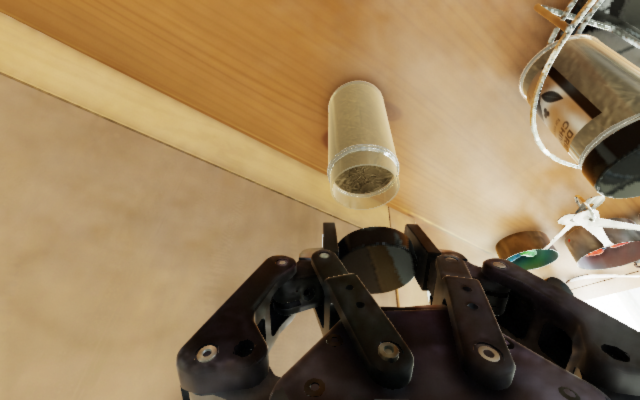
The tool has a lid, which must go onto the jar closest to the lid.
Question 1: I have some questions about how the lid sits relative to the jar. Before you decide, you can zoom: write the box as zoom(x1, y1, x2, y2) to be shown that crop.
zoom(290, 120, 480, 310)
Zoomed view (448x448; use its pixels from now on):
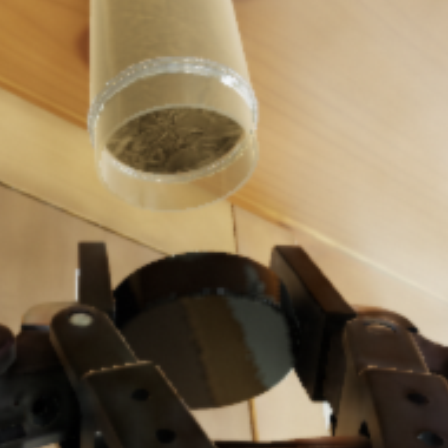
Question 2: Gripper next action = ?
Tilt the lid's rear end 3° left and 10° away from the camera, pivoting on its leading end. Move the lid 22.6 mm toward the camera. Then slide it straight on.
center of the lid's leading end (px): (195, 315)
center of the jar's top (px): (175, 163)
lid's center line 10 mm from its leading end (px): (201, 349)
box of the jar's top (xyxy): [95, 103, 259, 212]
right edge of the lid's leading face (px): (290, 305)
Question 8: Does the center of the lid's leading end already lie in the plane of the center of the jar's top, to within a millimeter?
no
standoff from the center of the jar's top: 30.2 mm
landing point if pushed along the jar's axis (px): (184, 217)
